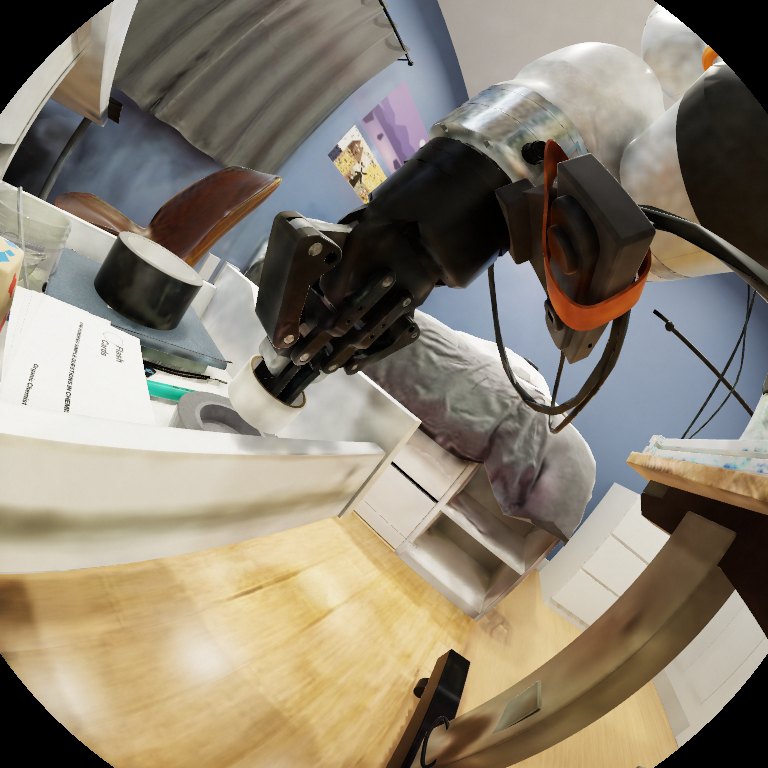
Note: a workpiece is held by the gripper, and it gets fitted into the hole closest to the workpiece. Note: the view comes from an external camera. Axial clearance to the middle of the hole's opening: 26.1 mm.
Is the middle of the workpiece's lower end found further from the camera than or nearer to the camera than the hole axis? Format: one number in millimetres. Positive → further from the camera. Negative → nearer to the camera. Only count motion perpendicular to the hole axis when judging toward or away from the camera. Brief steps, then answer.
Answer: Lower end at [257, 405], hole at [231, 426]
Gap along the axis ≈ 26.1 mm
Pushed straight in, it lands at [239, 436]
Its miss has a component of 5.1 px nearer to the camera
Scale that way ≈ 0.7 px/mm
Offset = 5.1 / 0.7 = 7.3 mm
=> -7.3
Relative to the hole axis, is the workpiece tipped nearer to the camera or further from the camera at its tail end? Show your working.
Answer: If it were straight, the workpiece would be seen about 68° from end-on
It's seen about 60° from end-on
Its tail end leans 68 - 60 = 8° nearer to the camera, so its lower end points further from the camera
=> Nearer
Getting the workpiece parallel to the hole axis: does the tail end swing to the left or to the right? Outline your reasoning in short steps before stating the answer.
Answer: Lower end at [257, 405]
10 mm back along its center line: [266, 395]
If it were straight, that would be at [264, 392]
The difference has a component of 2.5 px to the right
At about 1.6 px/mm, that's 2.5 / 1.6 = 1.6 mm
Its tail end leans asin(1.6 / 10) = 9° that way, so its lower end points to the left
=> Left
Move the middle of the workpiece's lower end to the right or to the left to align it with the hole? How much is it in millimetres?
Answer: 7.7 mm left
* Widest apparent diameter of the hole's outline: 71 px
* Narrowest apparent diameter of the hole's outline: 33 px
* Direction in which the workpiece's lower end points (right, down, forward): [-0.72, 0.66, 0.21]
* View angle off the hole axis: 62°
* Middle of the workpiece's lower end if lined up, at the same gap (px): [249, 395]
